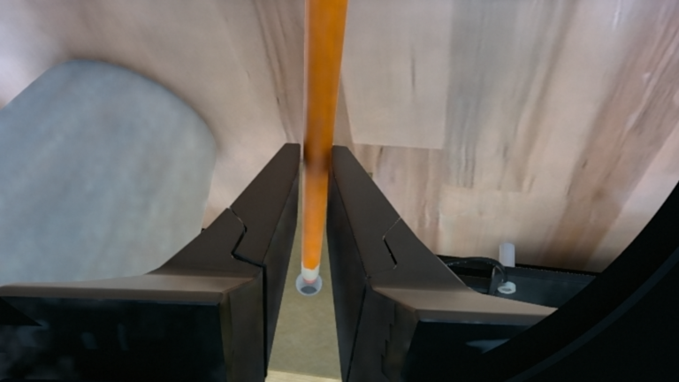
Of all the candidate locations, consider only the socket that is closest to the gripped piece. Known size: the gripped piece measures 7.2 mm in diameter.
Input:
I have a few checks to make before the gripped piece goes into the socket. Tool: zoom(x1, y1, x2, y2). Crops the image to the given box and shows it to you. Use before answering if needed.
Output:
zoom(260, 240, 360, 340)
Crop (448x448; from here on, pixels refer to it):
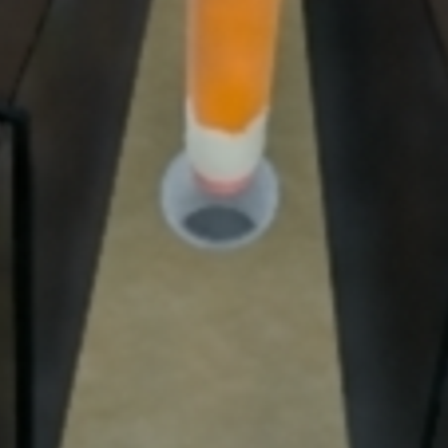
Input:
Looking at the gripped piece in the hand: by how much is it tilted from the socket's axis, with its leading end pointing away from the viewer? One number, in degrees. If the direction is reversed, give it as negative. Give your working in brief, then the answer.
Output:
If it were straight, the gripped piece would be seen about 23° from end-on
It's seen about 18° from end-on
Its tail end leans 23 - 18 = 5° toward the viewer, so its leading end points away from the viewer
So: 5
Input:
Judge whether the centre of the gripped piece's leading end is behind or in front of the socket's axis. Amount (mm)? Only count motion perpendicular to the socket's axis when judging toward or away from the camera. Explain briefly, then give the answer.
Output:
Leading end at (223, 165), socket at (219, 193)
Gap along the axis ≈ 11.4 mm
Pushed straight in, it lands at (221, 209)
Its miss has a component of 16.1 px toward the viewer
Scale that way ≈ 9.38 px/mm
Offset = 16.1 / 9.38 = 1.7 mm
So: in front, 1.7 mm
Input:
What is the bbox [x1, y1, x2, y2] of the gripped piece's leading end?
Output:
[190, 134, 255, 196]
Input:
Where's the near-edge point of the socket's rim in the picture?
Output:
(217, 243)
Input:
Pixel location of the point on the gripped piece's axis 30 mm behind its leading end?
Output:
(230, 52)
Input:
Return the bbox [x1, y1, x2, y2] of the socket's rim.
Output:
[167, 144, 272, 242]
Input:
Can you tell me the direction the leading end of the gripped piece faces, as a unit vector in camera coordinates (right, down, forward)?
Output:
[-0.07, 0.47, 0.88]
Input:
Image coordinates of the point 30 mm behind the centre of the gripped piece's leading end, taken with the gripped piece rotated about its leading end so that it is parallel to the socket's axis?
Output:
(230, 27)
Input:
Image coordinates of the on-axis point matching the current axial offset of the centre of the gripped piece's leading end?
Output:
(221, 148)
